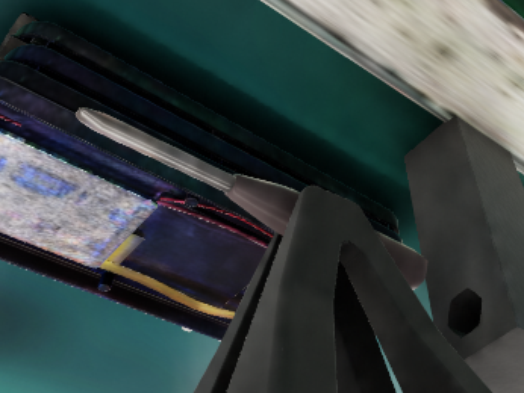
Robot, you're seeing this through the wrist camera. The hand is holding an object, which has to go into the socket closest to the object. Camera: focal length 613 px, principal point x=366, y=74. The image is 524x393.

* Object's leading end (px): x=417, y=273
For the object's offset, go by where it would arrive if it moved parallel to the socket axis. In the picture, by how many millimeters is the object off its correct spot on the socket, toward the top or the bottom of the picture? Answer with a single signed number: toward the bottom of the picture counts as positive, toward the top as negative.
-3.3 mm
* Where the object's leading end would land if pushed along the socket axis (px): x=453, y=291
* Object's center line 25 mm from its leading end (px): x=337, y=235
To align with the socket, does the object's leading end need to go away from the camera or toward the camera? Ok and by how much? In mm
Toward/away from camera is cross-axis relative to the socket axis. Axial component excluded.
6.4 mm toward
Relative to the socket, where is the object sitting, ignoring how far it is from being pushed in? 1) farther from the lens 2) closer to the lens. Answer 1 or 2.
1
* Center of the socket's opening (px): x=464, y=312
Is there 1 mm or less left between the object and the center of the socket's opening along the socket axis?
No
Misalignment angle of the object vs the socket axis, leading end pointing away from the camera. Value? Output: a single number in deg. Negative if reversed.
-1
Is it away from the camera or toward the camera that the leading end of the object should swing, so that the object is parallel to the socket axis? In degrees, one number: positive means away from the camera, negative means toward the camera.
1
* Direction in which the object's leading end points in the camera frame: [0.76, 0.49, 0.43]
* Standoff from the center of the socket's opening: 12.5 mm
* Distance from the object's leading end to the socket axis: 7.2 mm
